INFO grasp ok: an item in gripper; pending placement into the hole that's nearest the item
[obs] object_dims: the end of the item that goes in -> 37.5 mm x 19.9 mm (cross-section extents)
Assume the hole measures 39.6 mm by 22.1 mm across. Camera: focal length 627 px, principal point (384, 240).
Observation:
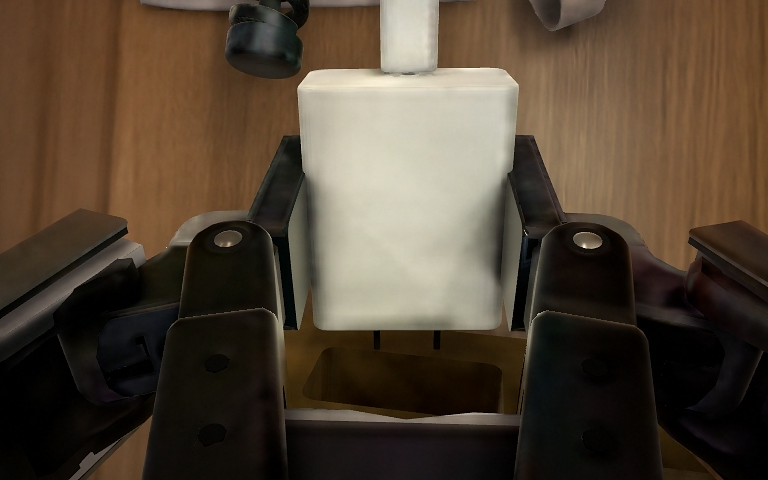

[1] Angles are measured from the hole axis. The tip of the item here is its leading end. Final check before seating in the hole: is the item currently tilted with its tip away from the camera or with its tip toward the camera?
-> It is tilted with its tip 6° away from the camera.

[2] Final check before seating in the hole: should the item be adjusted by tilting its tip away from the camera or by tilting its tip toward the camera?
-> It should be adjusted by tilting its tip 6° toward the camera.

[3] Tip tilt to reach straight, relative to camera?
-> 6° toward the camera.

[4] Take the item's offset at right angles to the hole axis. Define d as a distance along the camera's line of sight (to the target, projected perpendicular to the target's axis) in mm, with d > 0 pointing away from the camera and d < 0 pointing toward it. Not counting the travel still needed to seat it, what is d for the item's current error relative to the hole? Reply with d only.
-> 7.8

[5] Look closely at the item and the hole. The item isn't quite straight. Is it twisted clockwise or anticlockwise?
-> anticlockwise

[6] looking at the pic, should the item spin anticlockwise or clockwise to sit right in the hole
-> clockwise

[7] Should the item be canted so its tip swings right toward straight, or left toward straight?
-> Left

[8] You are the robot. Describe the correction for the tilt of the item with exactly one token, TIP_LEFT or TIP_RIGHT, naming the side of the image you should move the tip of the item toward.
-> TIP_LEFT
